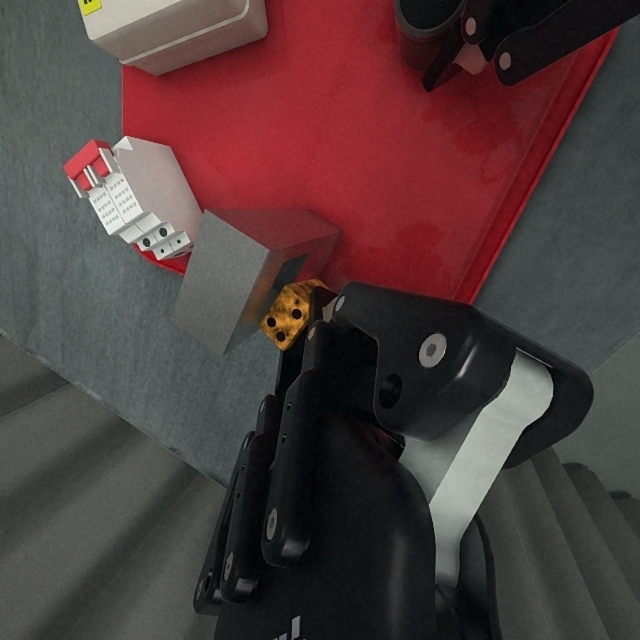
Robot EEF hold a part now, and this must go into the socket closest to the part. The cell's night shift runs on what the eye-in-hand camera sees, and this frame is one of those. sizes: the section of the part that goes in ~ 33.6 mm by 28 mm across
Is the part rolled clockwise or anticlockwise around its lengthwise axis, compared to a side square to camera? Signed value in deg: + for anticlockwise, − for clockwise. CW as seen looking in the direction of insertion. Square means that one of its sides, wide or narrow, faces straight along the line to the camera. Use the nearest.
29

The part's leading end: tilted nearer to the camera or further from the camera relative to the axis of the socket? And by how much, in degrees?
7° further

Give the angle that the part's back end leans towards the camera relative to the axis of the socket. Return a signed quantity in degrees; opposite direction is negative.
7

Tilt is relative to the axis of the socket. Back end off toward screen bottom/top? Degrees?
Toward screen bottom, 10°

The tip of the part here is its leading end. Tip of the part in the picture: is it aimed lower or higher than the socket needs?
higher

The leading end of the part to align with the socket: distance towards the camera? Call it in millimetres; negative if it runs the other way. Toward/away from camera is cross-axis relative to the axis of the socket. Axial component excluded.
5.7

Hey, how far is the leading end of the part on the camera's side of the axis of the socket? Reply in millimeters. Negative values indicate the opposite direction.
-5.7

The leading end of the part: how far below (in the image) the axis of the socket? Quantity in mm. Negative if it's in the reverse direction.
7.6

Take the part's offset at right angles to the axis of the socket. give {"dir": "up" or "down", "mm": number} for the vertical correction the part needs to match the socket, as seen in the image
{"dir": "up", "mm": 7.6}

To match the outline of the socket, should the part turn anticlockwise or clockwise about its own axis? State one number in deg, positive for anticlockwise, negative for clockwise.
0

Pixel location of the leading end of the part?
(288, 300)

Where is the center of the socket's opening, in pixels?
(285, 281)

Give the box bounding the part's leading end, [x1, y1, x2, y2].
[257, 277, 317, 326]

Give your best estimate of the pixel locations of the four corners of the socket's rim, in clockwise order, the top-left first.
(283, 262), (309, 251), (287, 295), (258, 313)

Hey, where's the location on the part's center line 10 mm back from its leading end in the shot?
(302, 313)

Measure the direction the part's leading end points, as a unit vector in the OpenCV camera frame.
[-0.71, -0.67, 0.20]

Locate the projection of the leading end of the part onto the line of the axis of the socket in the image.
(295, 287)

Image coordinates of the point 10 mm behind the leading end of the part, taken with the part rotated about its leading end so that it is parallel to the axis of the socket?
(304, 311)

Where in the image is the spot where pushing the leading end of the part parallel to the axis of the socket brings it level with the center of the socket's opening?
(279, 294)
